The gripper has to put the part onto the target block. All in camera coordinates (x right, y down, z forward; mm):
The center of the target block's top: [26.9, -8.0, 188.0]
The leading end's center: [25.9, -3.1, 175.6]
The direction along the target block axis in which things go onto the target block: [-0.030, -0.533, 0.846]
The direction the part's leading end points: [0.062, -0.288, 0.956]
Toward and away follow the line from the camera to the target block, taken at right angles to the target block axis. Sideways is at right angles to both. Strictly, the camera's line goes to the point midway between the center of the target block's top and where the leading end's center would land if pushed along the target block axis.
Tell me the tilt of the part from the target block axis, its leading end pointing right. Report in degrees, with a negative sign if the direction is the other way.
0

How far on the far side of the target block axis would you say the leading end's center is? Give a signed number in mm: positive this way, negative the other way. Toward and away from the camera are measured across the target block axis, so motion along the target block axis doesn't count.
-2.7

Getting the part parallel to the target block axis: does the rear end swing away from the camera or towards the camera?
Away

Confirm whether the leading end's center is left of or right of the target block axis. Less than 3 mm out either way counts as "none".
none
